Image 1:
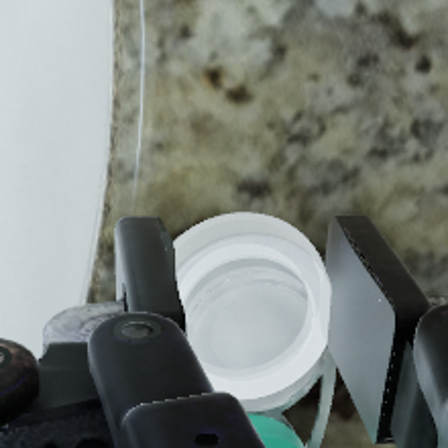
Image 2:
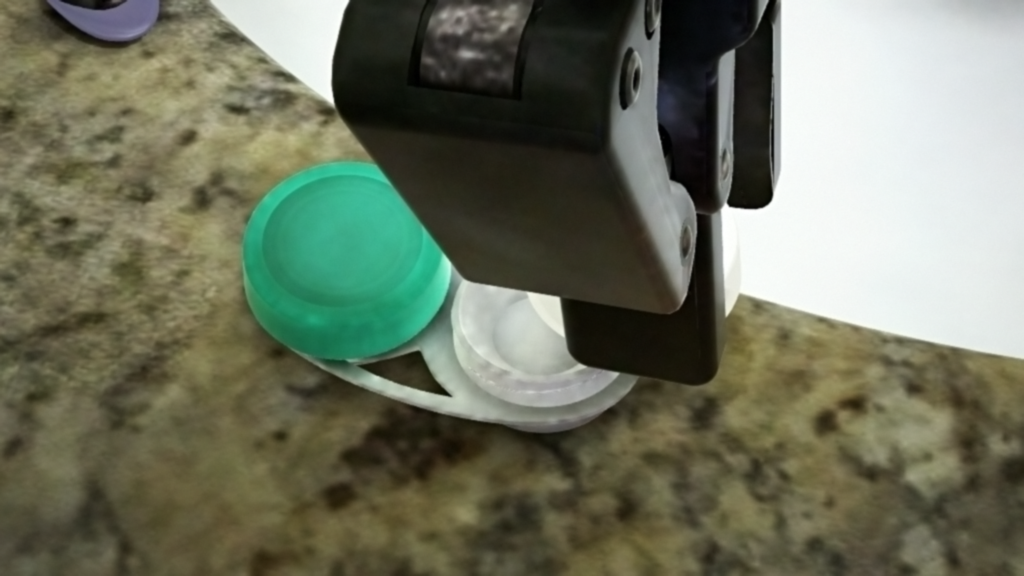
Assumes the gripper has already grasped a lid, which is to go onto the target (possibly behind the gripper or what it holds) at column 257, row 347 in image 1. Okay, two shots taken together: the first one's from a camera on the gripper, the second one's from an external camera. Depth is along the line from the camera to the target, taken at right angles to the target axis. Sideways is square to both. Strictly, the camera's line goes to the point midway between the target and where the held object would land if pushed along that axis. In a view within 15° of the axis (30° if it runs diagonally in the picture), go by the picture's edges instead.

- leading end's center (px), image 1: (238, 300)
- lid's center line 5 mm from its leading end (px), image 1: (243, 311)
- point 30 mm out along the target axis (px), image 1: (291, 427)
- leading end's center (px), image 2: (632, 272)
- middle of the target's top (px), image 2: (542, 309)
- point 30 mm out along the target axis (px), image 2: (541, 170)
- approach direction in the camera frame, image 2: [0.02, 0.65, 0.76]
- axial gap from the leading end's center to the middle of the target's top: 7 mm
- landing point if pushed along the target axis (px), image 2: (631, 301)
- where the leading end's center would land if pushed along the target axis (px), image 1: (232, 286)
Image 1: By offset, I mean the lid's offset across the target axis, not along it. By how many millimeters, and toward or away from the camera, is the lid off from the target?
13 mm toward the camera.
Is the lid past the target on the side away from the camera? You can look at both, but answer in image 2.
Yes
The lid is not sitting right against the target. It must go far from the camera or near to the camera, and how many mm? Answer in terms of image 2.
Near to the camera, by 2 mm.
